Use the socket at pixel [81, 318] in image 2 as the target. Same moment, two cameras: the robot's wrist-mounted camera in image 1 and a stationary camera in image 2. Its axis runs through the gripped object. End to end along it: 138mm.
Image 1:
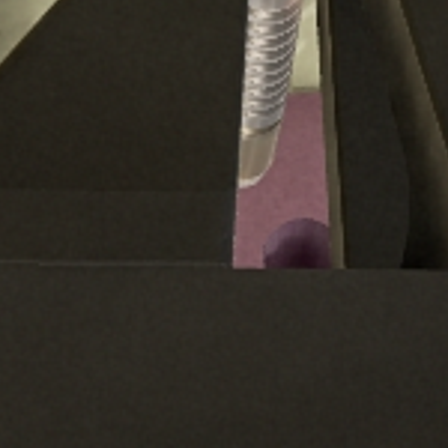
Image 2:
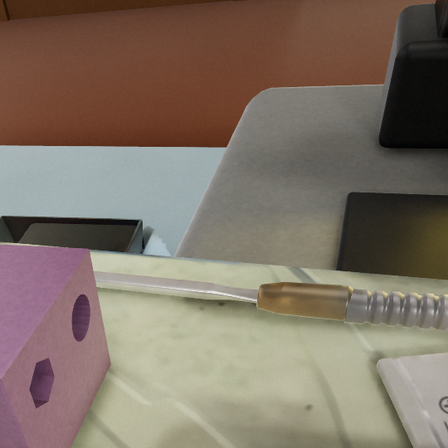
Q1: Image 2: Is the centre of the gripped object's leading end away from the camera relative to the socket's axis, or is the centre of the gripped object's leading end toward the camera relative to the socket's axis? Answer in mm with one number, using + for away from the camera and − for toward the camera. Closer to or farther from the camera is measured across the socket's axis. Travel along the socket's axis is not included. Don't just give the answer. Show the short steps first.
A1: Image 2: leading end at (258, 296), socket at (81, 318)
Image 1: leading end at (241, 167), socket at (302, 255)
Let g be the gap along the axis, d the offset away from image 2's camera, and s the offset downward in image 2
s ≈ -8.9 mm
In image 2 it looks 41.8 mm out along the axis: 0.92 g + 0.39 d + 0.01 s = 41.8
In image 1 it looks -10.0 mm across the axis (right is positive): -0.93 d + 0.37 s = -10.0
Solving: g = 42.5 mm, d = 7.2 mm
Answer: 7.2
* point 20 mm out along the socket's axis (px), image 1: (312, 207)
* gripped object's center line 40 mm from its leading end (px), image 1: (261, 32)
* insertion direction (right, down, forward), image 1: [-0.07, 0.44, 0.89]
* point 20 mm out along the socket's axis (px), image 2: (157, 325)
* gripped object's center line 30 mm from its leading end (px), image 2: (396, 306)
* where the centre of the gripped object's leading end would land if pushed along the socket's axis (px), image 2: (94, 284)
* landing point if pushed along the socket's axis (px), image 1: (229, 275)
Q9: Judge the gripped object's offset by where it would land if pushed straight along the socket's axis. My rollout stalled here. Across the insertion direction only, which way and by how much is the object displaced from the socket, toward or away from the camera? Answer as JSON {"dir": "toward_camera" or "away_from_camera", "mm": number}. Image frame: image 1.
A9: {"dir": "toward_camera", "mm": 5.1}
